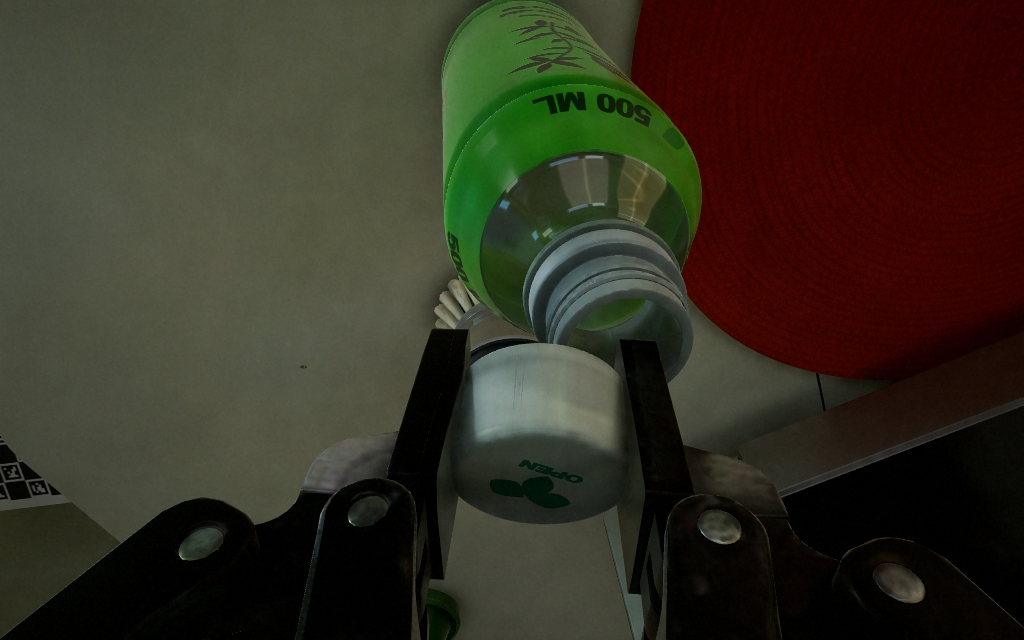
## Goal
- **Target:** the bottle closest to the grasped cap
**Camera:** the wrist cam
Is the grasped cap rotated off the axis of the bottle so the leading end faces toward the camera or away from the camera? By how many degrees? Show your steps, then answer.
Leading end at [541, 396]
10 mm back along its center line: [540, 445]
If it were straight, that would be at [549, 435]
The difference has a component of 8.2 px away from the camera
At about 4.49 px/mm, that's 8.2 / 4.49 = 1.8 mm
Its tail end leans asin(1.8 / 10) = 10° that way, so its leading end points toward the camera
Final answer: Toward, 10°

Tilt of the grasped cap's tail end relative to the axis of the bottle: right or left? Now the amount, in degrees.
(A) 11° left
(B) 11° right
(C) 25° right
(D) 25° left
A

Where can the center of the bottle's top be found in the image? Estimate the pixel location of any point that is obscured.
[624, 349]

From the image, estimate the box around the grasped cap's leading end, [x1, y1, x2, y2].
[456, 339, 627, 443]

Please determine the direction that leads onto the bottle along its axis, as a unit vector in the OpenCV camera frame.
[-0.09, -0.55, 0.83]

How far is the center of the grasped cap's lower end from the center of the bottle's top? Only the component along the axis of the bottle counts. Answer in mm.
5.8 mm

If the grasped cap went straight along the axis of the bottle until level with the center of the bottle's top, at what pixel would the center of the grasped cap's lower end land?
[537, 375]

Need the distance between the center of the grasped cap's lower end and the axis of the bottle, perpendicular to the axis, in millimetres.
16.4 mm
